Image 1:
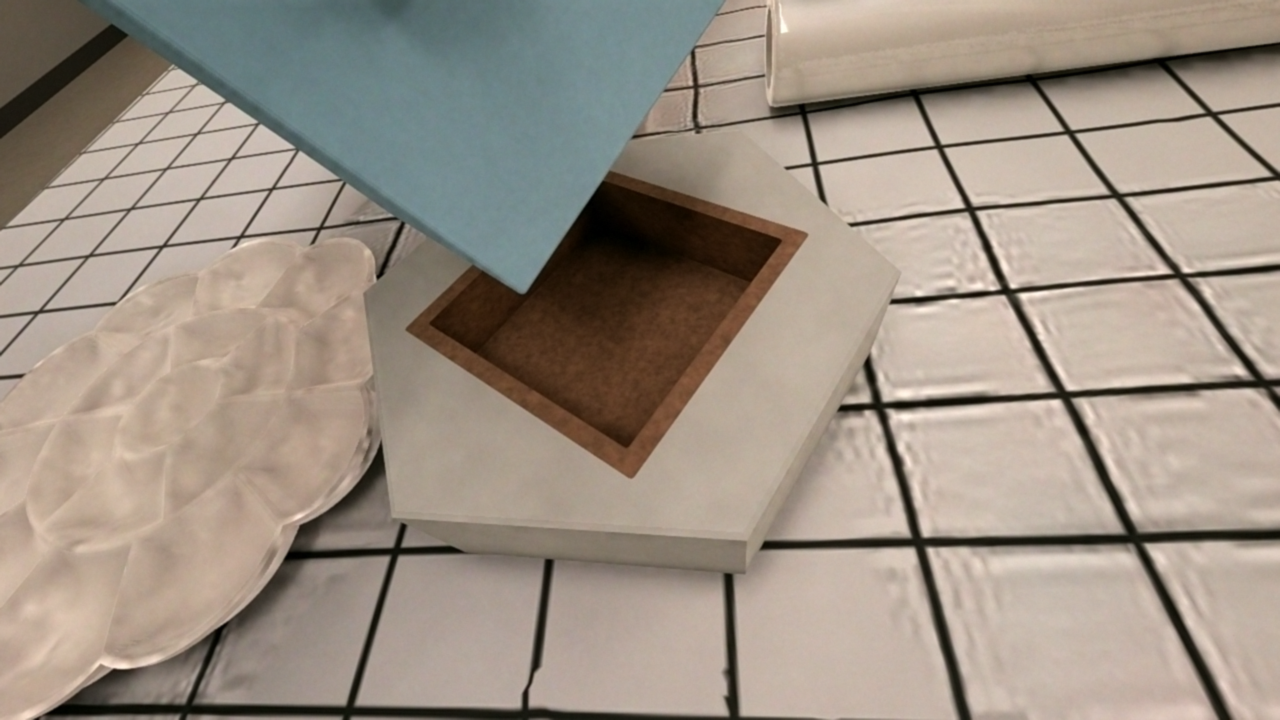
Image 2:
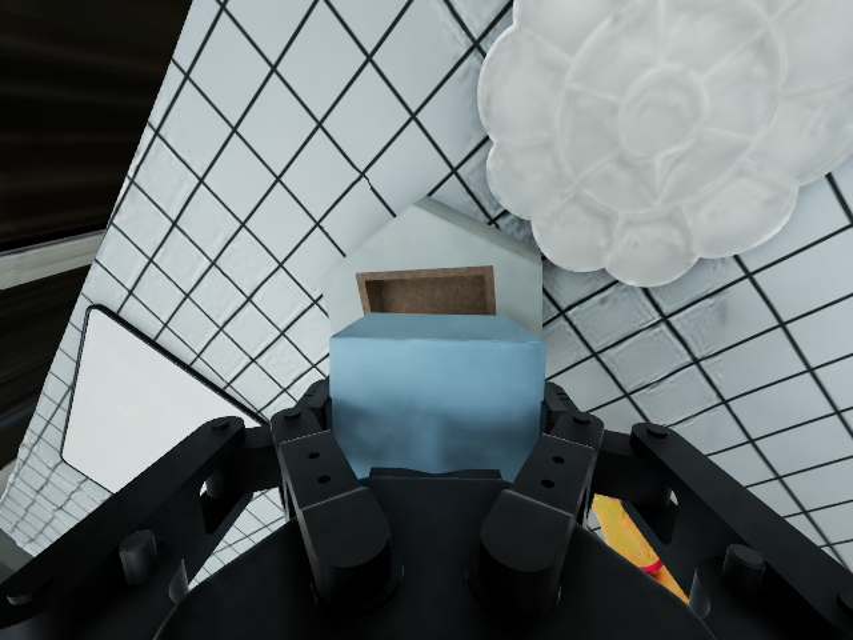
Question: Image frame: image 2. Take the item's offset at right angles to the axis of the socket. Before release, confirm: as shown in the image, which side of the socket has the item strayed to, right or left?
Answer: Right
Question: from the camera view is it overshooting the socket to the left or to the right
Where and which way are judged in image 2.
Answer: to the right
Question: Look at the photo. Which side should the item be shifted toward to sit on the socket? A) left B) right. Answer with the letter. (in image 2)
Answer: A
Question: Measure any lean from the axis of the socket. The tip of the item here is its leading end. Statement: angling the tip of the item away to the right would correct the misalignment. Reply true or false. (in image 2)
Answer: true
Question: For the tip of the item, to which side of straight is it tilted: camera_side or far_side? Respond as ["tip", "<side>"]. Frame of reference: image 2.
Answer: ["tip", "far_side"]
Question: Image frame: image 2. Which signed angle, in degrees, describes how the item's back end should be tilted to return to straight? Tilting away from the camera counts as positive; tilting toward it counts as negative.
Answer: +21°
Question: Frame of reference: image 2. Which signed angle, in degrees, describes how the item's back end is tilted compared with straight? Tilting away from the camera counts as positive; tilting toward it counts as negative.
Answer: -21°
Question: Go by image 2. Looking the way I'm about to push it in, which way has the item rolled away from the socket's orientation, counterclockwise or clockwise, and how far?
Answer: Clockwise, 6°.
